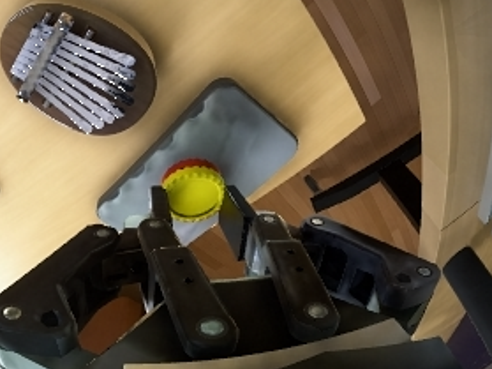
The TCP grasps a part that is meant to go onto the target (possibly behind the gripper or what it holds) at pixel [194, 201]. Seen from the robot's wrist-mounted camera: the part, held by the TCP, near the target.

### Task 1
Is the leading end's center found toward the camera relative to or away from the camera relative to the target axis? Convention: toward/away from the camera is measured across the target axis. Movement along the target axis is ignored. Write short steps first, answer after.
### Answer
Leading end at (192, 190), target at (194, 201)
Gap along the axis ≈ 0.3 mm
Pushed straight on, it lands at (192, 190)
Its miss has a component of 11.2 px toward the camera
Scale that way ≈ 1.42 px/mm
Offset = 11.2 / 1.42 = 7.9 mm
Final answer: Toward
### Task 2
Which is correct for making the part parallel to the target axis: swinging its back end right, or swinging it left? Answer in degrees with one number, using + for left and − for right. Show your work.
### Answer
Leading end at (192, 190)
10 mm back along its center line: (195, 205)
If it were straight, that would be at (195, 205)
The difference has a component of 0.2 px right
At about 2.16 px/mm, that's 0.2 / 2.16 = 0.1 mm
Its back end leans asin(0.1 / 10) = 1° that way, so its leading end points left
Final answer: 1
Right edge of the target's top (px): (226, 194)
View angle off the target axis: 46°
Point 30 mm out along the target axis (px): (203, 248)
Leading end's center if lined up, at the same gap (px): (195, 201)
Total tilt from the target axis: 1°
